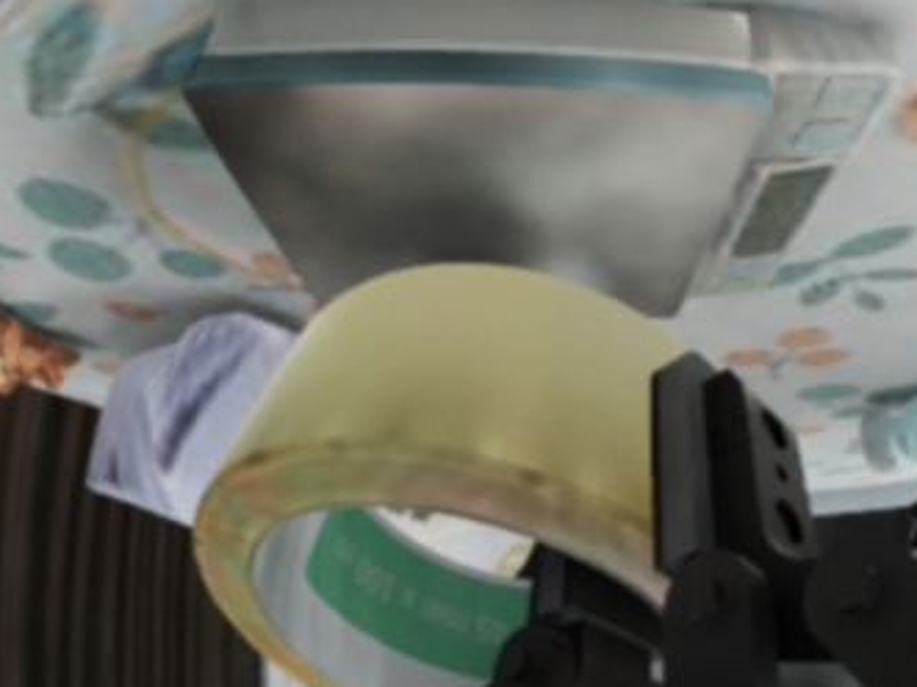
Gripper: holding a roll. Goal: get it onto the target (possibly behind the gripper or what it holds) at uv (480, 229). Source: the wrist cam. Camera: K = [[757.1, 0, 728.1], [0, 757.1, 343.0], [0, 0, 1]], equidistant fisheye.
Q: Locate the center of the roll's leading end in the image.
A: [508, 472]
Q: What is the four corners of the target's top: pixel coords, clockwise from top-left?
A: [170, 85], [780, 99], [679, 321], [319, 310]
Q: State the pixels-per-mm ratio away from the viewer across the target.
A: 2.2
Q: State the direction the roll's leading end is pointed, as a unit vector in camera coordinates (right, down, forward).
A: [-0.01, -0.60, 0.80]
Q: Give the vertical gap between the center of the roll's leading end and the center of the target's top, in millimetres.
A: 46.7
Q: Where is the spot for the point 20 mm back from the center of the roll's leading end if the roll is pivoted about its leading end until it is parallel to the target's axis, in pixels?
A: [507, 570]
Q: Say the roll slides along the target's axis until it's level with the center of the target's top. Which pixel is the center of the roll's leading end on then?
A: [517, 263]
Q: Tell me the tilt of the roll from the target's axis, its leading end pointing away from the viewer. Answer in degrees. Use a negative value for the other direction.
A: 32
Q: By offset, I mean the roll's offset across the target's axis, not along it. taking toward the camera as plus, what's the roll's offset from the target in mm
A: -15.5 mm
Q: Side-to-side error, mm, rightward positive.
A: 8.5 mm
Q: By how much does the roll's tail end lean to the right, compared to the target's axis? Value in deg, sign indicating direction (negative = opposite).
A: -12
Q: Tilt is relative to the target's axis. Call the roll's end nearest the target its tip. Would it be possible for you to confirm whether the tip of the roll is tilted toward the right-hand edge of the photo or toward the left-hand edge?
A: It is tilted toward the right-hand edge.
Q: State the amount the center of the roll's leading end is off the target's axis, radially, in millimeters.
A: 17.7
